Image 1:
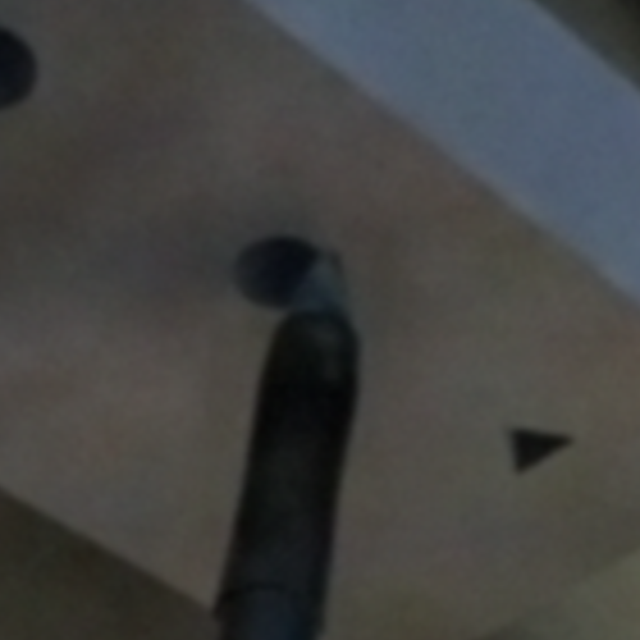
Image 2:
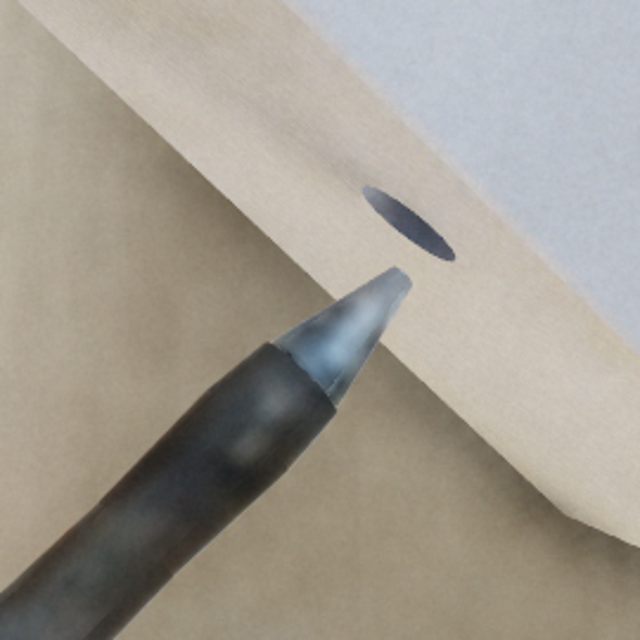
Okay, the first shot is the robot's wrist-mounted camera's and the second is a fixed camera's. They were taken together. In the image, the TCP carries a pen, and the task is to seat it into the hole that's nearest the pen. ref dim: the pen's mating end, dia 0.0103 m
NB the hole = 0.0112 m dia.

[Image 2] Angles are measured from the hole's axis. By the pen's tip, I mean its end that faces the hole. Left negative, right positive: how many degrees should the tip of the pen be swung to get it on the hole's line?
-6.3°

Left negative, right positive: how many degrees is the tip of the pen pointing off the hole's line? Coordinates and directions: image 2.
6.3°

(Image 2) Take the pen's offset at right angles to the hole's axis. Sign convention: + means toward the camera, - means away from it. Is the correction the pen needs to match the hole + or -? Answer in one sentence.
The correction is -.

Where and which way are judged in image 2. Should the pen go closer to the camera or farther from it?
Farther

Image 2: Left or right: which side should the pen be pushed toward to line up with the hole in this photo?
left

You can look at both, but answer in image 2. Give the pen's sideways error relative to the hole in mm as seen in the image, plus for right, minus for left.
+3 mm

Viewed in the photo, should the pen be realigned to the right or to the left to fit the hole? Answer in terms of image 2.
Left
